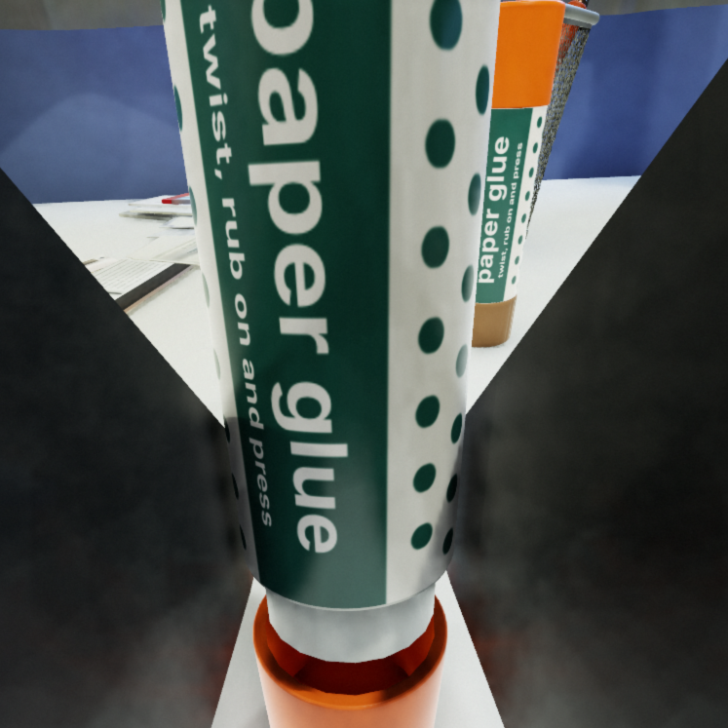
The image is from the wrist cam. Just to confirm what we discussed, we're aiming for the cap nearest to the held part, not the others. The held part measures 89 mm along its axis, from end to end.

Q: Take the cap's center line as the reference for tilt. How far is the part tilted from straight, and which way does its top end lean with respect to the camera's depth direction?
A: 8 degrees, top end away from the camera
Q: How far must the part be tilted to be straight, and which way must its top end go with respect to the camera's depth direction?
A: 8 degrees, top end toward the camera
